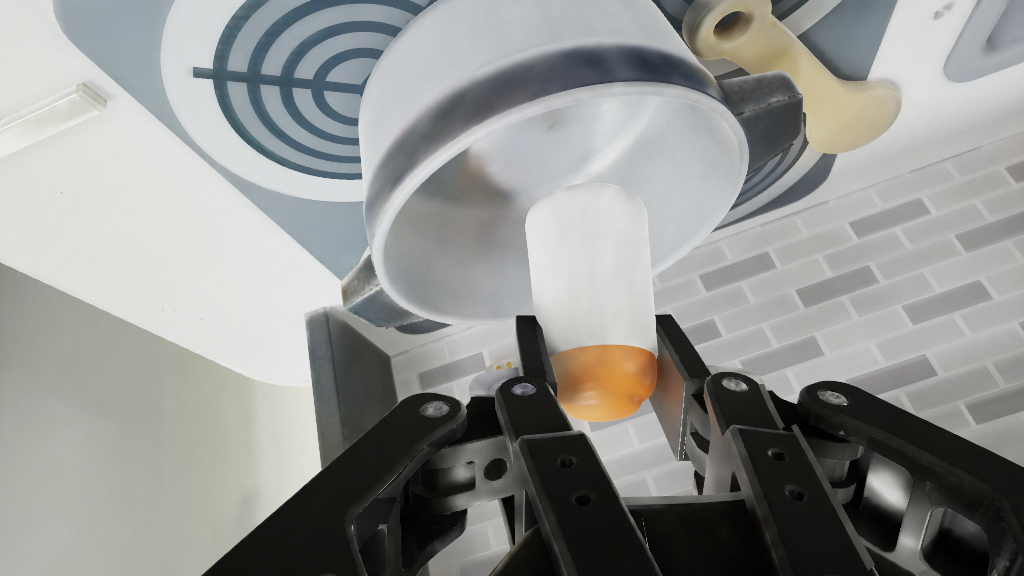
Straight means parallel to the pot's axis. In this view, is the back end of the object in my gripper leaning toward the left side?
Yes
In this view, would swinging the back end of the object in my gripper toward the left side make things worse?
Yes
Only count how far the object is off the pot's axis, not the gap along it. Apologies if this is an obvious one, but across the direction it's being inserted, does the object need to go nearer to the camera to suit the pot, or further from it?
further
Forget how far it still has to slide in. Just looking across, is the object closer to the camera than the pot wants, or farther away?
closer
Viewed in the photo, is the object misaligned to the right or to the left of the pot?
Right
